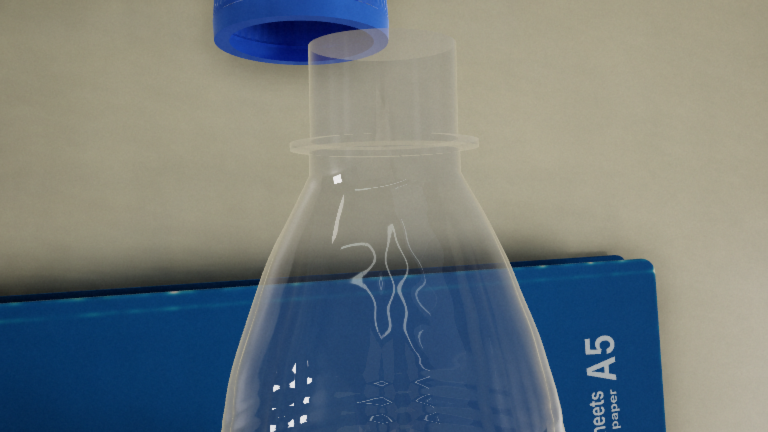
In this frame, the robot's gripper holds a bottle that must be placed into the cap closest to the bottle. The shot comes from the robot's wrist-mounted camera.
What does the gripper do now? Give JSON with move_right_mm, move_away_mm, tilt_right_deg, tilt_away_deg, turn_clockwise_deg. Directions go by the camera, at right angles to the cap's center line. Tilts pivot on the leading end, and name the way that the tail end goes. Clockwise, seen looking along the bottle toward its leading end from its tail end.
{"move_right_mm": -14.0, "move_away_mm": 9.2, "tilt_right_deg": 0, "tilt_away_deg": -3, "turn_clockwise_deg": 0}
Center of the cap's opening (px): (302, 42)
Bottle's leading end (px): (382, 46)
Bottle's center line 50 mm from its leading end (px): (389, 339)
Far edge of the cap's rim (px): (306, 61)
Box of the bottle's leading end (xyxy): [308, 28, 456, 60]
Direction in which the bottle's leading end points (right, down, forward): [-0.02, -1.00, -0.01]
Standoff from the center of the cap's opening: 3.4 mm
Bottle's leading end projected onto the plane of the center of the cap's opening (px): (381, 26)
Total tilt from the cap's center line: 3 deg
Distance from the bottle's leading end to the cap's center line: 16.8 mm
